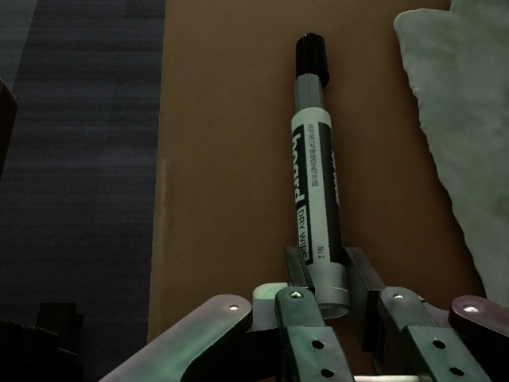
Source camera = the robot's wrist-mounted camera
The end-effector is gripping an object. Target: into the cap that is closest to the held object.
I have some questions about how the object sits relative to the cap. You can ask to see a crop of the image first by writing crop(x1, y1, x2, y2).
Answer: crop(240, 50, 370, 180)
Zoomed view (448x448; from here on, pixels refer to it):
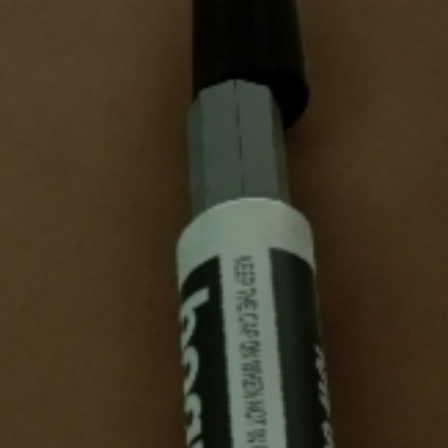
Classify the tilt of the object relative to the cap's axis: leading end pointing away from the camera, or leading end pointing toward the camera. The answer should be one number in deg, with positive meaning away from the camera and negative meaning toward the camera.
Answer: 5
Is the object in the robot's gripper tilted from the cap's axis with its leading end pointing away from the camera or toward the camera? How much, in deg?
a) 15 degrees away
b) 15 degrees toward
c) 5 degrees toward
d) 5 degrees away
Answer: d
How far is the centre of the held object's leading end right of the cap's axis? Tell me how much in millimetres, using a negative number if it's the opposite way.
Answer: -2.6
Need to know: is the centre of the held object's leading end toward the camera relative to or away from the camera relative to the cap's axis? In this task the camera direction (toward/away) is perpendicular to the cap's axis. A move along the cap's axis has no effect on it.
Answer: toward
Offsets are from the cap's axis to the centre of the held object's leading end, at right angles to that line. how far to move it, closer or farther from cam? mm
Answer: farther, 3.7 mm
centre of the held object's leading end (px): [233, 113]
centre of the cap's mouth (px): [251, 105]
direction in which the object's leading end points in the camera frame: [0.01, -0.85, 0.53]
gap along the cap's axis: 4.2 mm
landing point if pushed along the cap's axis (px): [232, 91]
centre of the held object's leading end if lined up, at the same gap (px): [252, 128]
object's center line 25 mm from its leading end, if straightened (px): [242, 255]
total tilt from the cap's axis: 5 degrees
